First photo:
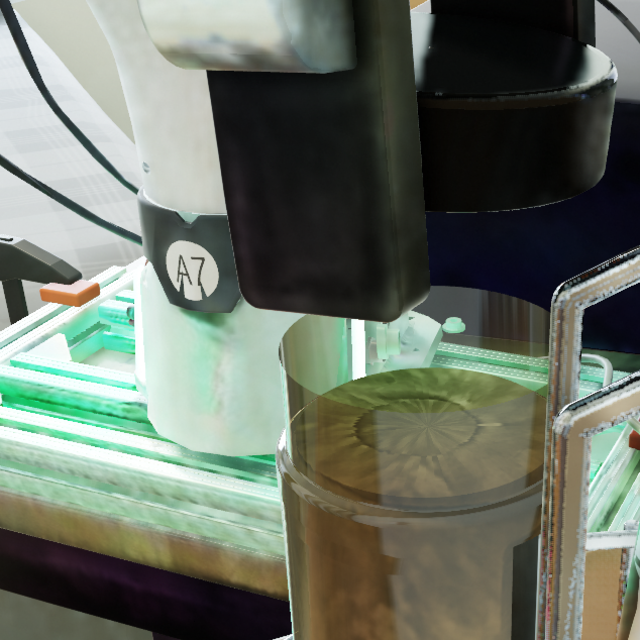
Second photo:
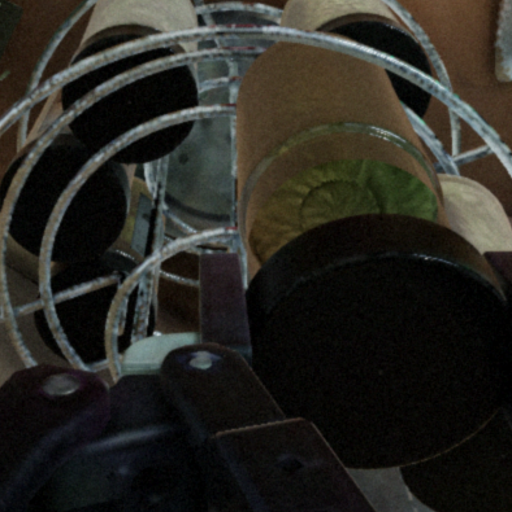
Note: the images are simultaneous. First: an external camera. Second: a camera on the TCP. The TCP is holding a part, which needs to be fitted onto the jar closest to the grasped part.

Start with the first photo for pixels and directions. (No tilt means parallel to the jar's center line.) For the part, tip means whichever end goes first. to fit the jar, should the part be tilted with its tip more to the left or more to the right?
right

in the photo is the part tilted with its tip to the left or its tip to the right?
left
